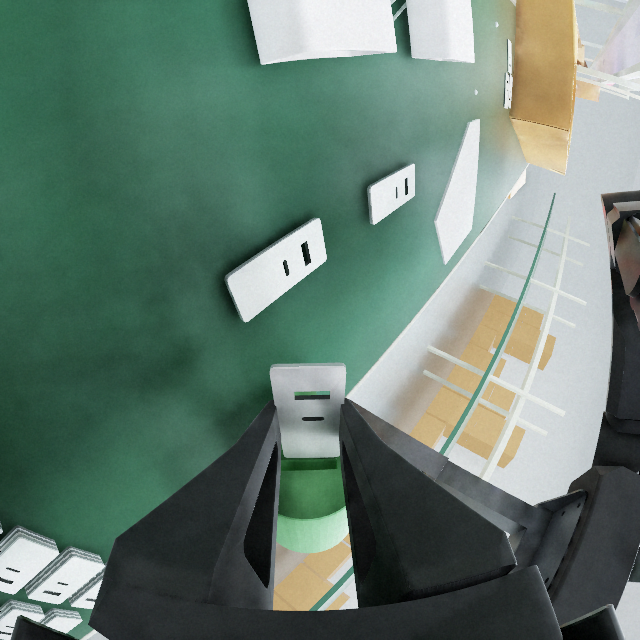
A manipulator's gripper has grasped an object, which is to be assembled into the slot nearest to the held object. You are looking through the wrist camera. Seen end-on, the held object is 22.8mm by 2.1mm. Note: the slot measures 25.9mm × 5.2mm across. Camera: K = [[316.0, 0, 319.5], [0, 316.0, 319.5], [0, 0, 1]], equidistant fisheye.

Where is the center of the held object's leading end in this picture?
(312, 455)

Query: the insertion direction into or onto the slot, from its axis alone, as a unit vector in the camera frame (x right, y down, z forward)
[-0.01, 0.83, 0.56]

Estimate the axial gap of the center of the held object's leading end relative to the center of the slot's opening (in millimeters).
2.7 mm

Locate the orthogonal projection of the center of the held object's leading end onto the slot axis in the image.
(305, 461)

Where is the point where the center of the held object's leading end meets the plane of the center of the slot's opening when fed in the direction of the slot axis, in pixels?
(312, 459)

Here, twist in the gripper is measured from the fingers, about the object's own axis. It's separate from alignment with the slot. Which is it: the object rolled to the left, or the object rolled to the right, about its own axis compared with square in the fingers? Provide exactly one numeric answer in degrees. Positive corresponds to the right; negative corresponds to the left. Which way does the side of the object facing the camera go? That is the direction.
0

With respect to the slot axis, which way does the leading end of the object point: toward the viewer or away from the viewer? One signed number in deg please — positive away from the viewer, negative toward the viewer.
1

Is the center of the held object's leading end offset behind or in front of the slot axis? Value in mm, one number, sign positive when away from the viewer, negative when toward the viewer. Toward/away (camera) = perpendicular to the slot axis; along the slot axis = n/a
2.8

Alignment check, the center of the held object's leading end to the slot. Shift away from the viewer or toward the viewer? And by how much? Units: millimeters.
toward, 2.8 mm
